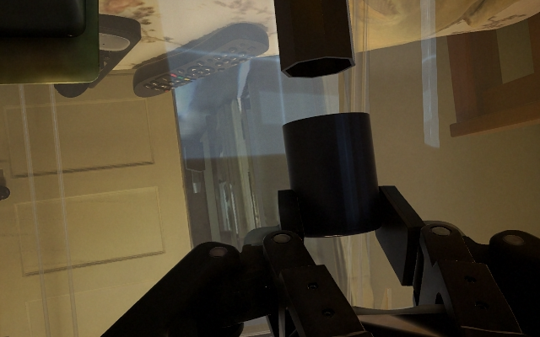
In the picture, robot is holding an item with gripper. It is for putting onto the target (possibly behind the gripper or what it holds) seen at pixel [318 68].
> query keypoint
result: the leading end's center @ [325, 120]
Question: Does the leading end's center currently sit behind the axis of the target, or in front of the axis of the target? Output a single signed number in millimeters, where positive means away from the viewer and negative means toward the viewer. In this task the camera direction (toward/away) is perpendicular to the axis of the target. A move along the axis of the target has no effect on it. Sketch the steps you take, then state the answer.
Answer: Leading end at [325, 120], target at [318, 68]
Gap along the axis ≈ 19.5 mm
Pushed straight on, it lands at [319, 72]
Its miss has a component of 4.4 px away from the viewer
Scale that way ≈ 0.66 px/mm
Offset = 4.4 / 0.66 = 6.7 mm
=> 6.7

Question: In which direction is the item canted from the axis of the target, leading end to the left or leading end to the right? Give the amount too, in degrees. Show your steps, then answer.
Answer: Leading end at [325, 120]
30 mm back along its center line: [334, 196]
If it were straight, that would be at [333, 196]
The difference has a component of 1.2 px to the right
At about 2.57 px/mm, that's 1.2 / 2.57 = 0.5 mm
Its rear end leans asin(0.5 / 30) = 1° that way, so its leading end points to the left
=> 1° left

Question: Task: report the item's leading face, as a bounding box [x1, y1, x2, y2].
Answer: [282, 111, 369, 128]

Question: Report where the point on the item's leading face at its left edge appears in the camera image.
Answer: [282, 126]

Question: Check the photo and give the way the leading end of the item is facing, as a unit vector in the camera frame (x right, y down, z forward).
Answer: [-0.12, -0.99, 0.03]
